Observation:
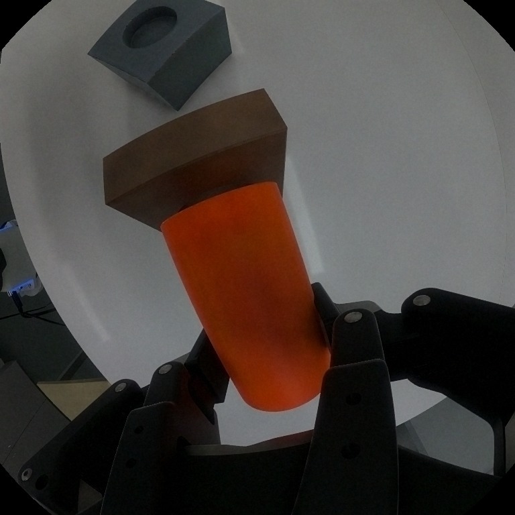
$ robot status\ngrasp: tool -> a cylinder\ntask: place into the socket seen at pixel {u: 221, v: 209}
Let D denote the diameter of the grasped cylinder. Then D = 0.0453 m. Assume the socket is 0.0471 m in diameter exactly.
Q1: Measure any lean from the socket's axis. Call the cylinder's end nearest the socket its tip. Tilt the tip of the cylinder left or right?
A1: Right
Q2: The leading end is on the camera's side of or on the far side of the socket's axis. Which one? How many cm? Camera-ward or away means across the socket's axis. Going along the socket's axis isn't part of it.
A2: Camera's side, 2.80 cm
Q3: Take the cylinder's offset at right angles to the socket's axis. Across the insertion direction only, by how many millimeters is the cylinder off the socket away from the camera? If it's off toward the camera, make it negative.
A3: -28.0 mm
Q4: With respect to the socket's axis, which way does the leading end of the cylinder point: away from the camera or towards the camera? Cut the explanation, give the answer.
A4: Towards
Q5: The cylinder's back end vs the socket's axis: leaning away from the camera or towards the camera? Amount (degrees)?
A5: Away, 18 deg
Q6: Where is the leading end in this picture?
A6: [217, 204]
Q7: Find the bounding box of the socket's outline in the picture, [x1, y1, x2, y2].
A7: [175, 183, 266, 229]
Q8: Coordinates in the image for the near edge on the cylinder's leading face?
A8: [215, 195]
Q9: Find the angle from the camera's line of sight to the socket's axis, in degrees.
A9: 68 deg
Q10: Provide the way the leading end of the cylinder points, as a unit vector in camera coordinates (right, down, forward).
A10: [-0.34, -0.92, -0.18]
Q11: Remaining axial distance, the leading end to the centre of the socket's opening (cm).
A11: 0.90 cm
